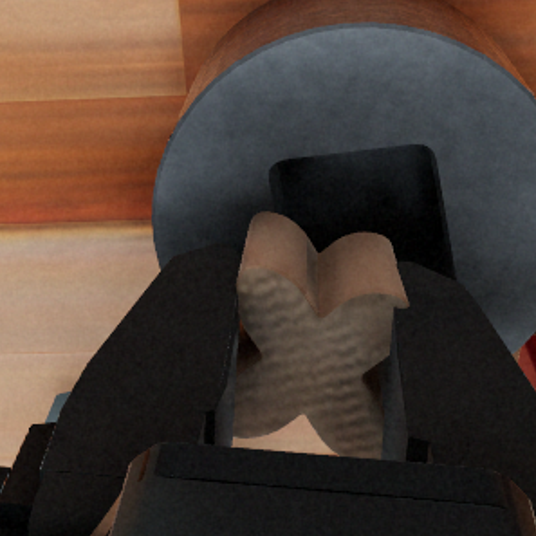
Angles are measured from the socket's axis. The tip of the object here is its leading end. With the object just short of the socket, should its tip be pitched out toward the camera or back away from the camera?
Out toward the camera
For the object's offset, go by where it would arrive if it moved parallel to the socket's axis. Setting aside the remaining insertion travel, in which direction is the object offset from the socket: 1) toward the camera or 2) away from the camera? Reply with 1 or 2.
2
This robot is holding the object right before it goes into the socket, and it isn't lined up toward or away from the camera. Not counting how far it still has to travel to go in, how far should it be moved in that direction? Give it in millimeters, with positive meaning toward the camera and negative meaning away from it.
+10.4 mm
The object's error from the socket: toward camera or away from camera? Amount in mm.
Away from camera, 10.4 mm.
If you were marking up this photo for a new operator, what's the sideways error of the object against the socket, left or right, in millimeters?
Left, 9.2 mm
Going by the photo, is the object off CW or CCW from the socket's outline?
It's off 19.1° CW.
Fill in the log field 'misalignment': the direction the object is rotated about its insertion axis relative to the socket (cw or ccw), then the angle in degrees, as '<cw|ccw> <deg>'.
cw 19.1
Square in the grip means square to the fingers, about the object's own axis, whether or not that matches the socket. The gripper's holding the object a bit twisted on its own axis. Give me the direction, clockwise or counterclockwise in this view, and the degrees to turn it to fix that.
Counterclockwise, 5.5°
